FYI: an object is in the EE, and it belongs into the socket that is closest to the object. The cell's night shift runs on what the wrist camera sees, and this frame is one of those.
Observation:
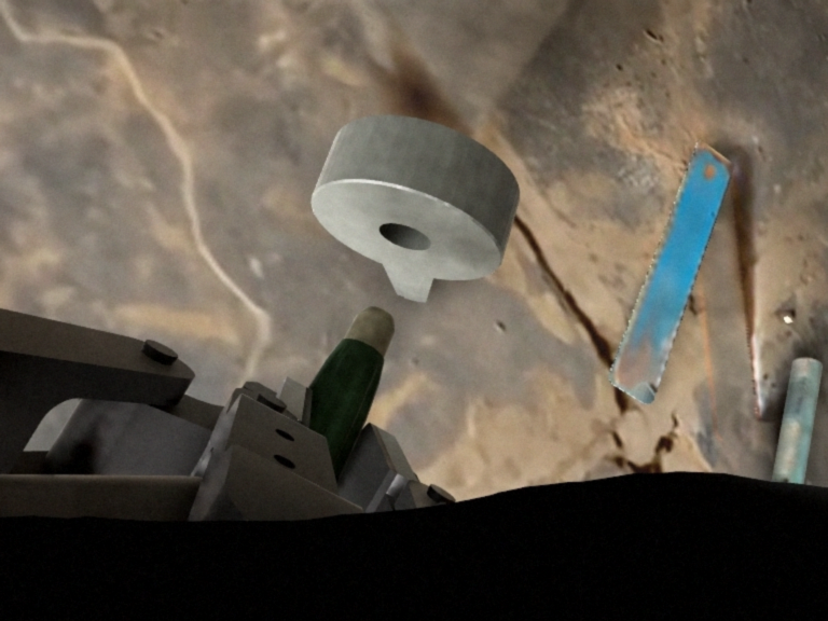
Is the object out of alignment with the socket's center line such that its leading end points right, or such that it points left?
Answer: right
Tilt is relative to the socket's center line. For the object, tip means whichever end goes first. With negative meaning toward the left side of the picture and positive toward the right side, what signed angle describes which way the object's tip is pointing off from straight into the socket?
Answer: +7°
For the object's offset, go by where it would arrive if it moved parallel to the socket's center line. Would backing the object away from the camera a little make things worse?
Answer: No
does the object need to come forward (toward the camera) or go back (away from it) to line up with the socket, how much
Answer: back, 9 mm
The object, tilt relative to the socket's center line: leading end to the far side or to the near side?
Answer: far side
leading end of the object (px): x=381, y=313
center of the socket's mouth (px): x=405, y=237
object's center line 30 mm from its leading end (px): x=332, y=413
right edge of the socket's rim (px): x=431, y=246
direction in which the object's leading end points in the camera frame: [0.37, -0.80, 0.48]
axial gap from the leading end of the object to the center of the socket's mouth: 26 mm
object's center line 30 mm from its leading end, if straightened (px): x=343, y=423
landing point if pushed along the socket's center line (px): x=410, y=225
